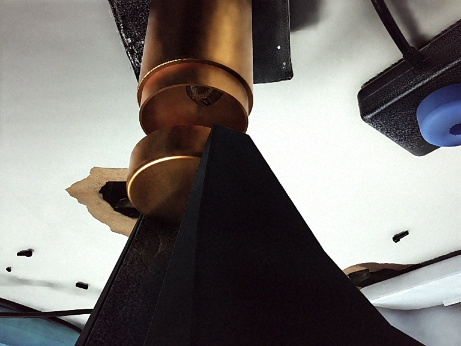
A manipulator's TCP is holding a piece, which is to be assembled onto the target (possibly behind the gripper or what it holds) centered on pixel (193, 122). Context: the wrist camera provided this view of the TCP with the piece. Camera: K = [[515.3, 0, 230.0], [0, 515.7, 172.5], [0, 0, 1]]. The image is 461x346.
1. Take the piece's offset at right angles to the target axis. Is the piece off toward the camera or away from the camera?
away from the camera

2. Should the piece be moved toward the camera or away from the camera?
toward the camera

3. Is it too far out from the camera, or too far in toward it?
Too far out from the camera, 6.6 mm.

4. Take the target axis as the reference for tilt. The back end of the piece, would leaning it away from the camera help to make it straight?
Yes

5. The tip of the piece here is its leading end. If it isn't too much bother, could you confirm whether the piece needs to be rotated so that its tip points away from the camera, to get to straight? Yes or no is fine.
No
